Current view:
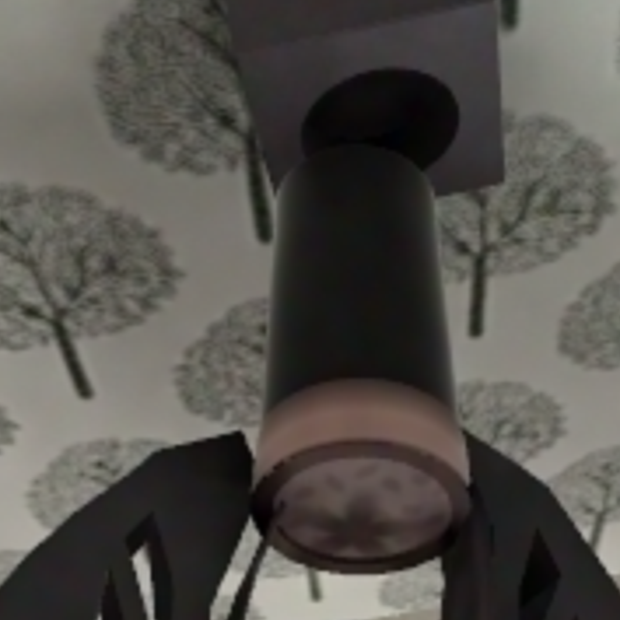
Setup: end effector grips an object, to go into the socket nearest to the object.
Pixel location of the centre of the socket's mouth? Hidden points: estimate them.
[380, 130]
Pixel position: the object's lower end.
[354, 209]
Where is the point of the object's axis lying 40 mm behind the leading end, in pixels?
[360, 463]
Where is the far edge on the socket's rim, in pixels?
[392, 183]
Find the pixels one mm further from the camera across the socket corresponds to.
5.2
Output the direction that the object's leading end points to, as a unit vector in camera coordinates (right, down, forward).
[0.02, -0.63, 0.77]
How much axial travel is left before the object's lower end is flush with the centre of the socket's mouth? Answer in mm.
14 mm
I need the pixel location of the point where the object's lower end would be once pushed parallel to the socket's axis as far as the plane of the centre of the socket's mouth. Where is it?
[337, 136]
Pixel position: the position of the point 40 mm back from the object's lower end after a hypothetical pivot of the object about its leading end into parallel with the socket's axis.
[421, 492]
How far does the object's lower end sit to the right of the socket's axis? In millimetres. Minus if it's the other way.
-6
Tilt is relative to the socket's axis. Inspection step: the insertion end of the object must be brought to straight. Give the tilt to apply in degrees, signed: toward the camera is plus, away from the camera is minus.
10.4°
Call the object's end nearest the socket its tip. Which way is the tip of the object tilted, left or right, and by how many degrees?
Right, 7.2 degrees
